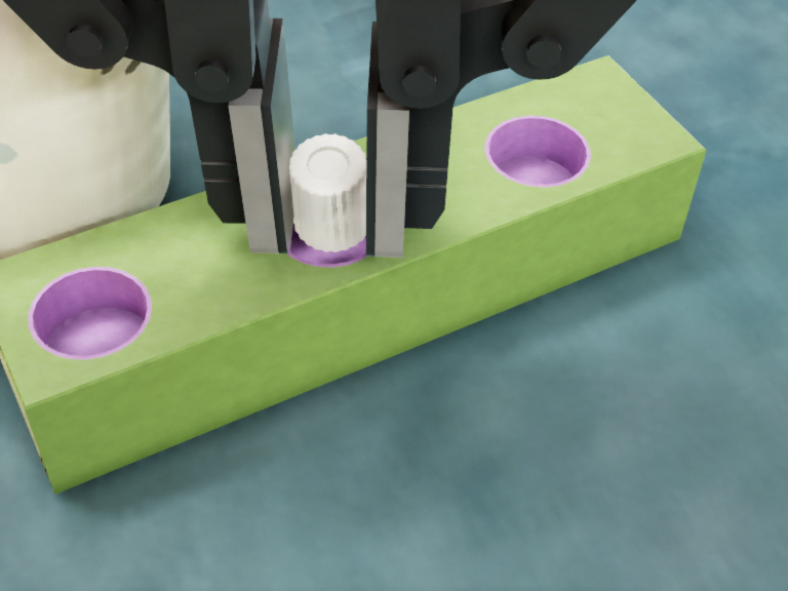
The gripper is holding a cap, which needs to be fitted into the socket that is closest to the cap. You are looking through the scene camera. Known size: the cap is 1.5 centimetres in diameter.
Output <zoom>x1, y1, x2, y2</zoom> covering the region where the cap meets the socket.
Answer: <zoom>200, 120, 430, 350</zoom>
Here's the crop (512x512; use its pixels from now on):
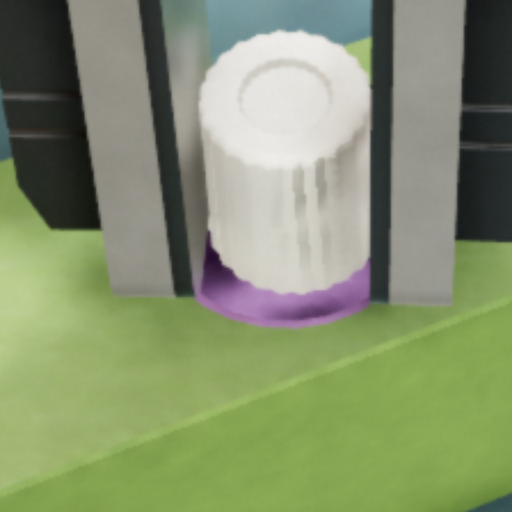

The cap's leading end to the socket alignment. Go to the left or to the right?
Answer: Left

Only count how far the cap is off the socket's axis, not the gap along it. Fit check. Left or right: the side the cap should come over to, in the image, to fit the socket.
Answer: Left

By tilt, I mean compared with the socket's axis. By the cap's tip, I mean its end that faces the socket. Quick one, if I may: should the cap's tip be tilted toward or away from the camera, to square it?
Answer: Toward

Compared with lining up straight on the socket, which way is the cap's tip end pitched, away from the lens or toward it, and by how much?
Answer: Away from the lens, 10°

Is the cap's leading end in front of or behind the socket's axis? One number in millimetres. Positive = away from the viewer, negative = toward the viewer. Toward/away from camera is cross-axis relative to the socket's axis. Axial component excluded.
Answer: -0.4

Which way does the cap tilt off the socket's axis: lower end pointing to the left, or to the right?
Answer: Right

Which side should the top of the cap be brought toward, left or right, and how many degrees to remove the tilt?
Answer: Right, 2°

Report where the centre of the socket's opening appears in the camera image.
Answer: (287, 234)

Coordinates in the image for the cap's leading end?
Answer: (296, 223)

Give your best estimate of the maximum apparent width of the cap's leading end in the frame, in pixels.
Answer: 177

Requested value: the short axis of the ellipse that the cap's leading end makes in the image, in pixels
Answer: 144

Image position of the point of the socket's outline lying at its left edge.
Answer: (170, 236)

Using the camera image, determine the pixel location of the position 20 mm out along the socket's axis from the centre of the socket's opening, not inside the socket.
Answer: (283, 61)

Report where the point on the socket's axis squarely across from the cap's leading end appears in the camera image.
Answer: (287, 220)

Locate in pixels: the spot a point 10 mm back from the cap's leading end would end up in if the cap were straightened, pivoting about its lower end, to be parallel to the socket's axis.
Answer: (294, 138)

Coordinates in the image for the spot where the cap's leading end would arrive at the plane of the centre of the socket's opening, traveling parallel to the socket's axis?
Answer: (296, 238)
